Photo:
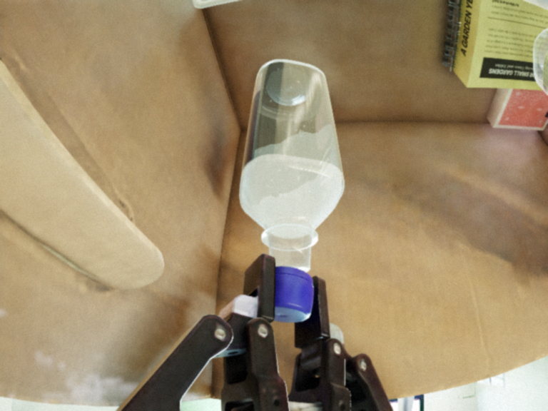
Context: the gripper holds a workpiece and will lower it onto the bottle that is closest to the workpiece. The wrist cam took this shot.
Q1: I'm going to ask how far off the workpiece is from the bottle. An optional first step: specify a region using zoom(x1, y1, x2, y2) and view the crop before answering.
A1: zoom(230, 260, 330, 360)
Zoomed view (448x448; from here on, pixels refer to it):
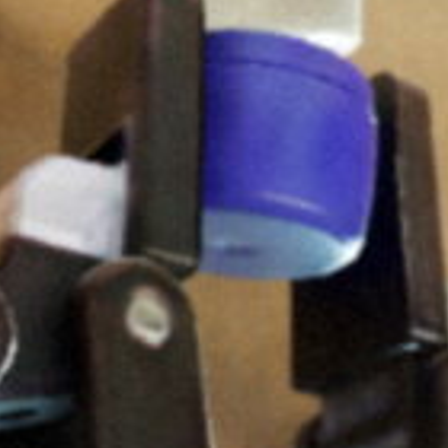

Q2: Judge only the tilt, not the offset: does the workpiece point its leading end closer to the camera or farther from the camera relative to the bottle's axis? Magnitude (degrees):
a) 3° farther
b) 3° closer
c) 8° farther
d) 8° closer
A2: c
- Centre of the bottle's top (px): (268, 39)
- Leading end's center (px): (257, 81)
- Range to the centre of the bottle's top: 15.5 cm
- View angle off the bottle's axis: 70°
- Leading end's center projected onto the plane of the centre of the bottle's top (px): (257, 42)
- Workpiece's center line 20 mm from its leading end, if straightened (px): (254, 239)
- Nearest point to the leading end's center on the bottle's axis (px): (268, 79)
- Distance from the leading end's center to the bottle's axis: 1.7 mm
